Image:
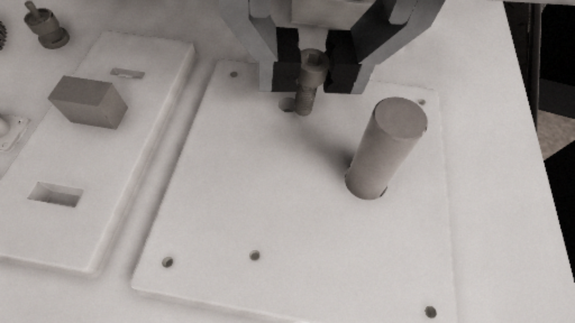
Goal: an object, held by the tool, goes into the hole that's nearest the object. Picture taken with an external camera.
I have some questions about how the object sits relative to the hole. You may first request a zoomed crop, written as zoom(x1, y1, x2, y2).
zoom(250, 60, 370, 180)
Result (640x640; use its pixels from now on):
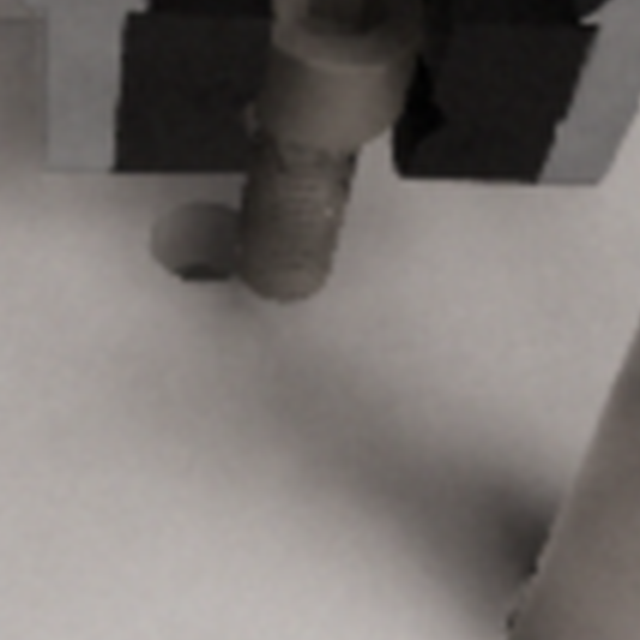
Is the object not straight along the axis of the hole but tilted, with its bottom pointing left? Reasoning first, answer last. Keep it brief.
Bottom at (280, 266)
20 mm back along its center line: (317, 91)
If it were straight, that would be at (298, 94)
The difference has a component of 19.5 px right
At about 13.79 px/mm, that's 19.5 / 13.79 = 1.4 mm
Its upper end leans asin(1.4 / 20) = 4° that way, so its bottom points left
Answer: Yes
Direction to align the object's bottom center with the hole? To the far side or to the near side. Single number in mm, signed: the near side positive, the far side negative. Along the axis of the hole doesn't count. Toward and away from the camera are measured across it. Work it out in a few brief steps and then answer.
Bottom at (280, 266), hole at (201, 240)
Gap along the axis ≈ 2.9 mm
Pushed straight in, it lands at (278, 288)
Its miss has a component of 42.9 px to the near side
Scale that way ≈ 9.24 px/mm
Offset = 42.9 / 9.24 = 4.6 mm
Answer: -4.6
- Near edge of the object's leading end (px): (278, 305)
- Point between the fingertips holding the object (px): (308, 127)
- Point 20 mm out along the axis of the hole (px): (207, 70)
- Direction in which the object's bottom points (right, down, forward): [-0.09, 0.50, 0.86]
